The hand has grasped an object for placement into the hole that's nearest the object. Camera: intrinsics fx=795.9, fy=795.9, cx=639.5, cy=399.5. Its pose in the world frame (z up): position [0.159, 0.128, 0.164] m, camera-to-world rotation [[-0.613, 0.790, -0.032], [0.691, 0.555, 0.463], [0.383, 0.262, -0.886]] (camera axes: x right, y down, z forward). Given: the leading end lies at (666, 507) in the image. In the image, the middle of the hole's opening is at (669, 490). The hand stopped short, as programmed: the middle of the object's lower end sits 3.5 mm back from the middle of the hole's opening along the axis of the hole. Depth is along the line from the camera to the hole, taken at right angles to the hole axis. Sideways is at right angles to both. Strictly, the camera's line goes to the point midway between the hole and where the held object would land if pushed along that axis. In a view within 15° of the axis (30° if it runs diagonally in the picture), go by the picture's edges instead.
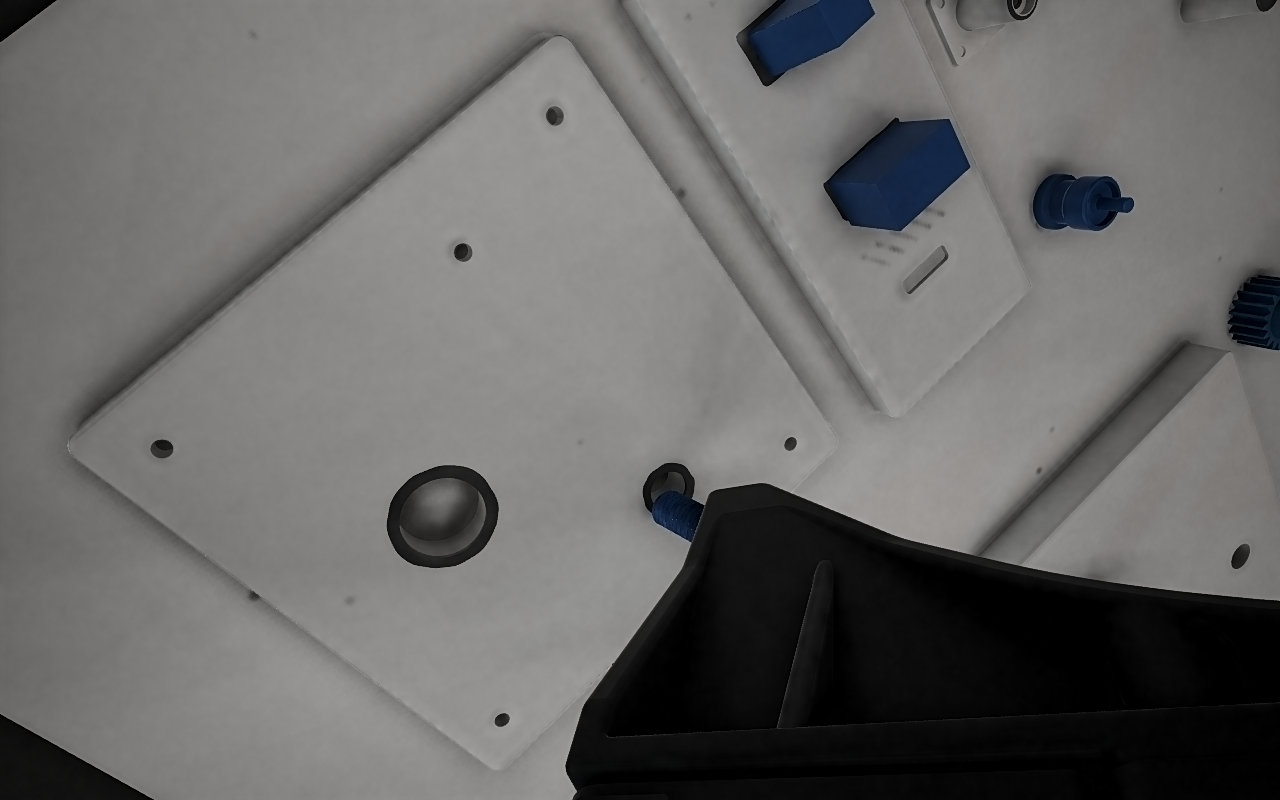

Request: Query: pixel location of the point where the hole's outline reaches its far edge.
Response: (681, 501)

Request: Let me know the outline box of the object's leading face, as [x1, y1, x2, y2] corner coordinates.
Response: [651, 489, 681, 525]

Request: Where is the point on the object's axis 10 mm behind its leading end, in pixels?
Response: (695, 521)

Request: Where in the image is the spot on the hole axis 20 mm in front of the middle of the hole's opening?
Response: (710, 526)

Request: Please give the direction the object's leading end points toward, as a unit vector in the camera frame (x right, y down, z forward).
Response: [-0.57, -0.19, 0.80]

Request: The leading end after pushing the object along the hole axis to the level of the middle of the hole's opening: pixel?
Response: (659, 501)

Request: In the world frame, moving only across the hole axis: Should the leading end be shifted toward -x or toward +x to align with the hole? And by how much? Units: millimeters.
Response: 3.1 mm -x

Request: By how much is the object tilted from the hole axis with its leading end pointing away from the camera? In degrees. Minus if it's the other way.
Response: -7

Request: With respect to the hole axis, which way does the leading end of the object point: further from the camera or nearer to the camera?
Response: nearer

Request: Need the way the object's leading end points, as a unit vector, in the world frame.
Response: [0.17, -0.13, -0.98]

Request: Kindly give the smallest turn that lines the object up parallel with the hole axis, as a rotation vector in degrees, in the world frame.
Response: [7, 10, 0]

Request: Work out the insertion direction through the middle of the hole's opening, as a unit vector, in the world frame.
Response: [0.00, 0.00, -1.00]

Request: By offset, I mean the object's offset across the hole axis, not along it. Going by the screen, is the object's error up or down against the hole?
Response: The error is down on the screen.

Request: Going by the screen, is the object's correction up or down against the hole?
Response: The correction is up on the screen.
